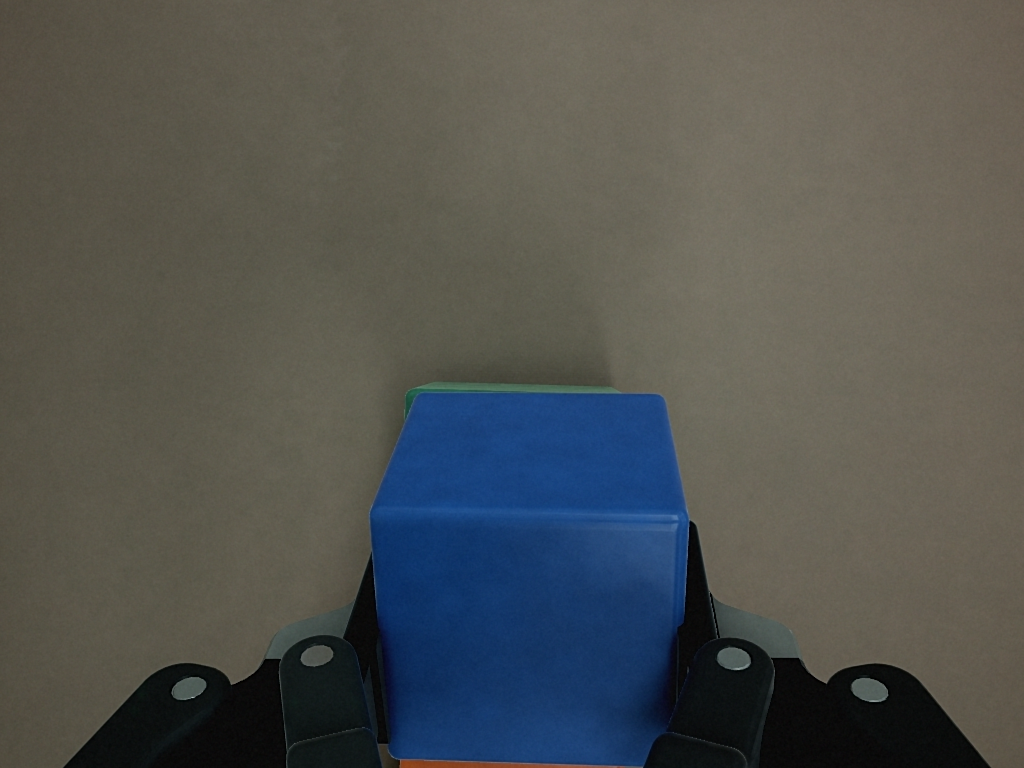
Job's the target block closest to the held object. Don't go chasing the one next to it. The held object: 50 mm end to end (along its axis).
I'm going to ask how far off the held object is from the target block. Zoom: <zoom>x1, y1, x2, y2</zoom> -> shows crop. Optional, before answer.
<zoom>300, 278, 790, 768</zoom>
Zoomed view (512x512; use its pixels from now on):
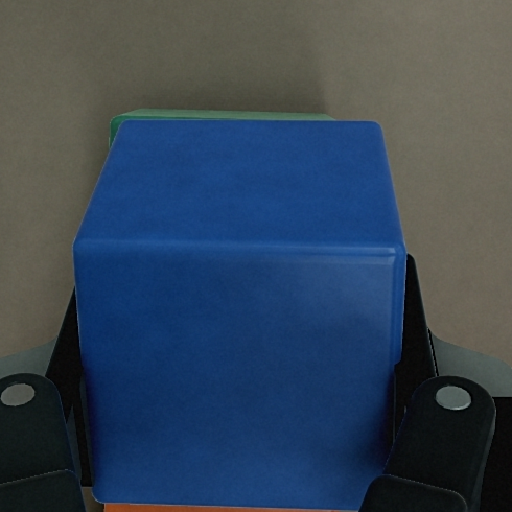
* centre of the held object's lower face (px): (250, 232)
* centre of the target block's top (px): (224, 238)
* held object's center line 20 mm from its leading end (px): (246, 285)
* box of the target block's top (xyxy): [103, 116, 347, 360]
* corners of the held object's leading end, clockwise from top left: (120, 116), (381, 117), (372, 341), (133, 336)
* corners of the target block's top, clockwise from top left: (108, 116), (347, 122), (340, 360), (103, 352)
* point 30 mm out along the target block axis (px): (220, 264)
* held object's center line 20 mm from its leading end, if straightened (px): (251, 249)
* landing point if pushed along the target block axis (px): (250, 225)
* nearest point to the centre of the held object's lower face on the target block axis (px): (223, 246)
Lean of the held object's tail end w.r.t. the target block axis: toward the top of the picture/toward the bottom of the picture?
down
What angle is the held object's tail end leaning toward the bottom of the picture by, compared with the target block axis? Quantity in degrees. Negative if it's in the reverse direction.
19.8
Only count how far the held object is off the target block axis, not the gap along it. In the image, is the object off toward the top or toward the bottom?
Top
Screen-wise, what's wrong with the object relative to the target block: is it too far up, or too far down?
It's too far up on the screen.
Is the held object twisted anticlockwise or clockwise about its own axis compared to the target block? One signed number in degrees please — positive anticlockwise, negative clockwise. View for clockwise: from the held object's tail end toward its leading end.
1.6
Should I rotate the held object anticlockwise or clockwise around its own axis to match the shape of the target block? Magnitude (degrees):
1.6 degrees clockwise
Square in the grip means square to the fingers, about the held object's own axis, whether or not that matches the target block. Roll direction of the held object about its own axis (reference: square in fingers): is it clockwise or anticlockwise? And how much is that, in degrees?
1.4 degrees clockwise
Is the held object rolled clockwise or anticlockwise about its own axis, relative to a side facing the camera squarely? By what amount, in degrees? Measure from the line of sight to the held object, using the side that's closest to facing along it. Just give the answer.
4.4 degrees anticlockwise
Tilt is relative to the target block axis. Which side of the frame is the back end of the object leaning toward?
Left
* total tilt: 19.9 degrees
